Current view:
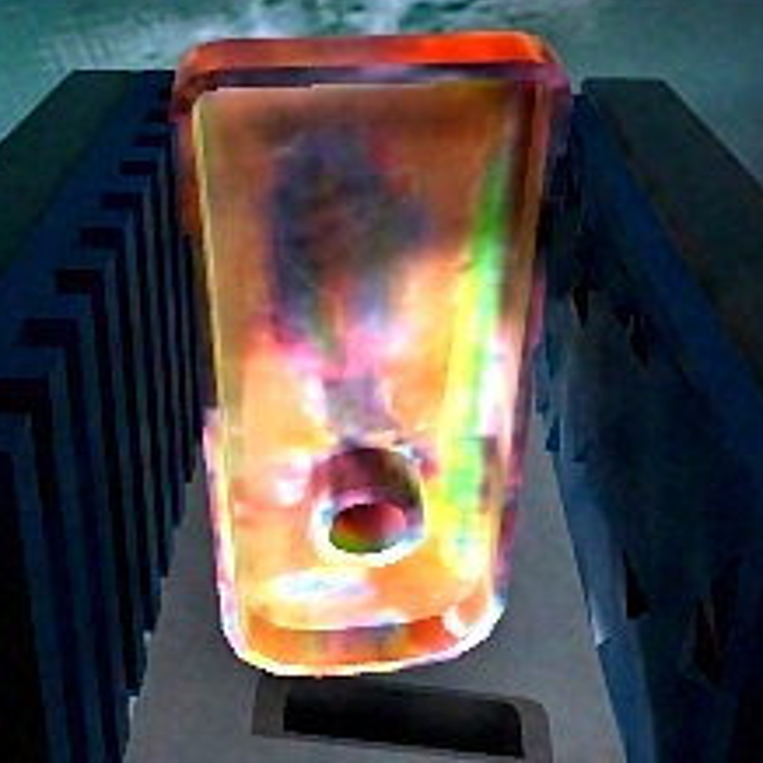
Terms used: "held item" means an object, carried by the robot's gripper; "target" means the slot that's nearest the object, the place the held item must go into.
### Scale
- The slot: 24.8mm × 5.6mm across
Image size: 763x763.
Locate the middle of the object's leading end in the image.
(363, 646)

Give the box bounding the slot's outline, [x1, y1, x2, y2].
[282, 676, 524, 758]

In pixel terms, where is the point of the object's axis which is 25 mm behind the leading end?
(366, 462)

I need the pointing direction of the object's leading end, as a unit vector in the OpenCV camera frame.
[-0.03, 0.84, 0.54]

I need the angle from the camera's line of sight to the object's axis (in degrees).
31

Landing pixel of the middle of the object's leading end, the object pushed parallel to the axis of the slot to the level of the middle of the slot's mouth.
(332, 740)

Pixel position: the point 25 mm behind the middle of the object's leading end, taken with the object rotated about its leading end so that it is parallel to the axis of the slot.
(420, 466)

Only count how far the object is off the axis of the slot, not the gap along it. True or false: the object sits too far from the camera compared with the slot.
False

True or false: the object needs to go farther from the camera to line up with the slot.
True

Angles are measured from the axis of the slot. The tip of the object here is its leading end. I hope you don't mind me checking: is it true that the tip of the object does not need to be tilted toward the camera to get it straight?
No

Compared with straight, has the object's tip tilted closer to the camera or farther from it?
Farther from the camera.

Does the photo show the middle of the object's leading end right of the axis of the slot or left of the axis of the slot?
Left

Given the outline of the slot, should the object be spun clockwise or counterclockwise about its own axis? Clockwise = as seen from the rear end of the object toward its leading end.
Clockwise

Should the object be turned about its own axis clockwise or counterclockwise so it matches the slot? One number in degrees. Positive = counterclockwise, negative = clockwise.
-6

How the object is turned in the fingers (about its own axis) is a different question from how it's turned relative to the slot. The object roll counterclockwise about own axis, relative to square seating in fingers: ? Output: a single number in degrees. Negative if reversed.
+5

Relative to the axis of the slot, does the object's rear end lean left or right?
Left

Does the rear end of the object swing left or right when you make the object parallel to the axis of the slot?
Right
